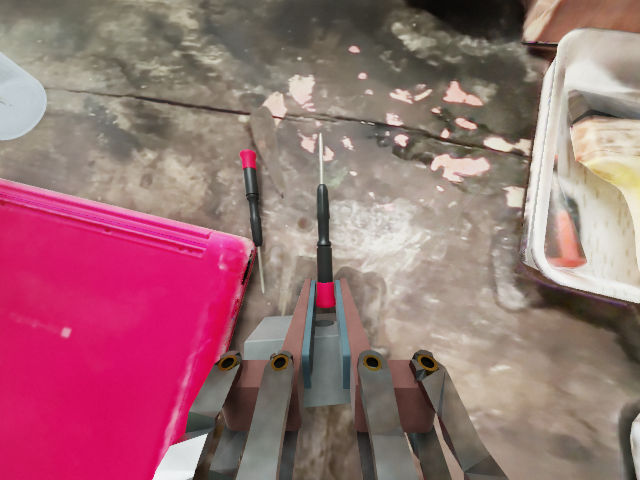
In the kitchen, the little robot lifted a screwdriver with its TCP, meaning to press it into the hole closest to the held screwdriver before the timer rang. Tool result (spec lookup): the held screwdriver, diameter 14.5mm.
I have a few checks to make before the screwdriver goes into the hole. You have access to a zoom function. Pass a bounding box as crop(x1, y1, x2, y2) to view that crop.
crop(270, 230, 390, 350)
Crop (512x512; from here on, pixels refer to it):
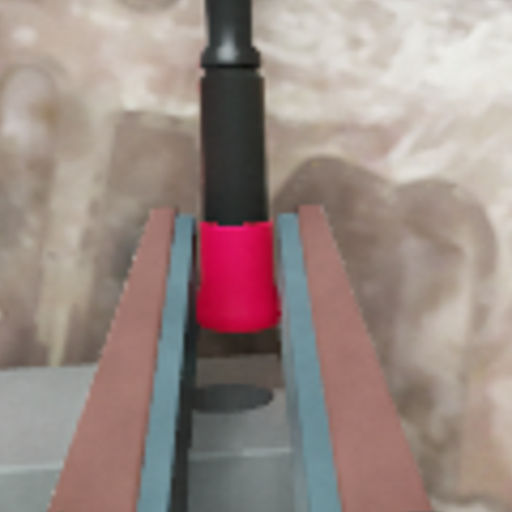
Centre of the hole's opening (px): [225, 397]
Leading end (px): [239, 319]
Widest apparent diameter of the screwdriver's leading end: 90 px
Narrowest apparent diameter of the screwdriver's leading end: 25 px
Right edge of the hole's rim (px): [274, 395]
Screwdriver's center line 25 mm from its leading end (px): [234, 163]
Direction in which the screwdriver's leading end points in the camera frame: [0.03, 1.00, -0.07]
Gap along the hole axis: 11.8 mm
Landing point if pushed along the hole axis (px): [242, 396]

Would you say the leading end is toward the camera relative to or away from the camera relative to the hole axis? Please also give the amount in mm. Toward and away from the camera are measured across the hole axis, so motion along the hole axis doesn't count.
Hard to tell from this view: somewhere between 6.0 mm toward and 4.0 mm away. I'd look again from closer, or from another side.

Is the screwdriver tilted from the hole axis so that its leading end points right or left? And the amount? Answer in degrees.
0°

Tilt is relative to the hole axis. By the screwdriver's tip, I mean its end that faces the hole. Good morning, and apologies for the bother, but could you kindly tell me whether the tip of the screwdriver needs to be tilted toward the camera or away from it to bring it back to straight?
Toward

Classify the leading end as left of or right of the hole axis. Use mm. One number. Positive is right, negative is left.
2.7

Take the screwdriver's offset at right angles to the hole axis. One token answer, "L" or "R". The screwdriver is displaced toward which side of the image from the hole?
R
